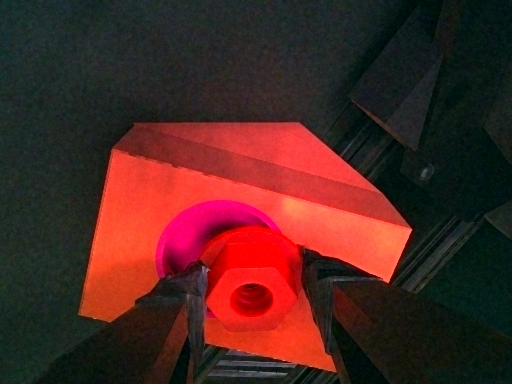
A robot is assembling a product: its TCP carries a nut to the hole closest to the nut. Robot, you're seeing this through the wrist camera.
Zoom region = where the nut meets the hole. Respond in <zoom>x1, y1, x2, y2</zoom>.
<zoom>100, 94, 390, 384</zoom>
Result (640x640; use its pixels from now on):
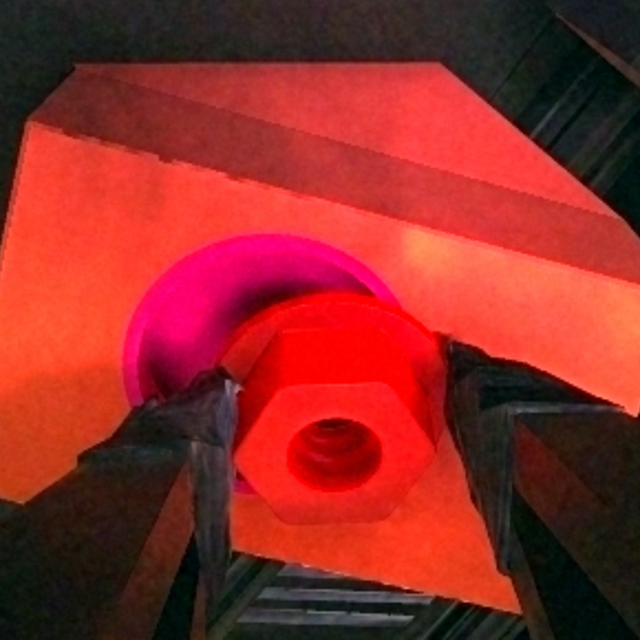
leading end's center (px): (330, 392)
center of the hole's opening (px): (270, 370)
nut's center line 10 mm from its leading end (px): (333, 438)
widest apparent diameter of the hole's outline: 264 px
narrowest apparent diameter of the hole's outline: 234 px
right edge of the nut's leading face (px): (450, 390)
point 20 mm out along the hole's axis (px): (265, 446)
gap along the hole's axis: 3.5 mm
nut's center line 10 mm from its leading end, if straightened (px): (332, 429)
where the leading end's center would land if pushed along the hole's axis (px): (329, 380)
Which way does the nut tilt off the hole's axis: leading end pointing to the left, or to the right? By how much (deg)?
left, 1 deg
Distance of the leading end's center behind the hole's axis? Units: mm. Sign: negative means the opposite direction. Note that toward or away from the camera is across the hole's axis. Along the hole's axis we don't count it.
1.5
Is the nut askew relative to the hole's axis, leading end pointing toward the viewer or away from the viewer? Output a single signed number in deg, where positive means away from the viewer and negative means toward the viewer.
-9
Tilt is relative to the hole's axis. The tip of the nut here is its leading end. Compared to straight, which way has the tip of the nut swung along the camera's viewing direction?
Toward the camera
